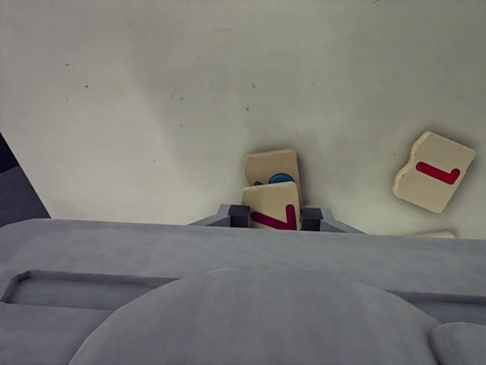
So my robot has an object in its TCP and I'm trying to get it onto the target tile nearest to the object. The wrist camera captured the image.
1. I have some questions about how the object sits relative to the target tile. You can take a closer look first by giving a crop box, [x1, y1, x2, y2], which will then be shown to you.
[190, 110, 380, 300]
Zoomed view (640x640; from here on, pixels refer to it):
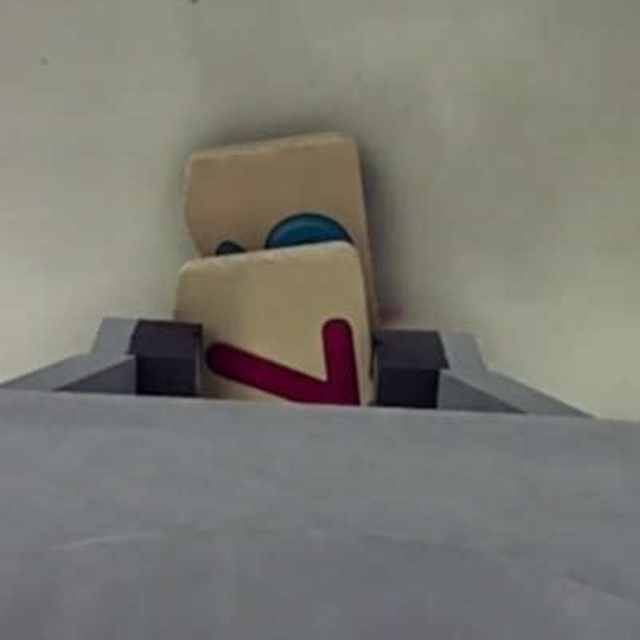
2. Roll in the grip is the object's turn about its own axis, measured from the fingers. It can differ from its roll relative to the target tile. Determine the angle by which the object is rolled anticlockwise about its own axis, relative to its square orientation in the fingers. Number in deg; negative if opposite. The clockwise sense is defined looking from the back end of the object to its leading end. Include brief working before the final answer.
Across its leading end, its midline runs from [182, 379] to [371, 356]
Square in the fingers, that would run from [181, 363] to [372, 372]
So it's rolled about 10° anticlockwise
Answer: +10
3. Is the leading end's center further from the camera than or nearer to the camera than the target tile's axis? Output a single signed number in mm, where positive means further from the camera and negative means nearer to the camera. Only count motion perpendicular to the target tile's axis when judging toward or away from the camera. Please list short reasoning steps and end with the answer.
Leading end at [276, 367], target tile at [279, 259]
Gap along the axis ≈ 14.9 mm
Pushed straight on, it lands at [278, 330]
Its miss has a component of 70.8 px further from the camera
Scale that way ≈ 5.98 px/mm
Offset = 70.8 / 5.98 = 11.8 mm
Answer: +11.8
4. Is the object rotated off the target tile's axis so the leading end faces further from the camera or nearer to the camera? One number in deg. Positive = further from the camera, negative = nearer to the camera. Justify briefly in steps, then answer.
Leading end at [276, 367]
10 mm back along its center line: [275, 388]
If it were straight, that would be at [274, 396]
The difference has a component of 7.3 px nearer to the camera
At about 6.53 px/mm, that's 7.3 / 6.53 = 1.1 mm
Its back end leans asin(1.1 / 10) = 6° that way, so its leading end points further from the camera
Answer: +6
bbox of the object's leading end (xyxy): [164, 238, 385, 490]
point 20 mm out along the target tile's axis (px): [276, 305]
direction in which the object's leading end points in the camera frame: [0.08, -0.20, 0.98]
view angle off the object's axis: 17°
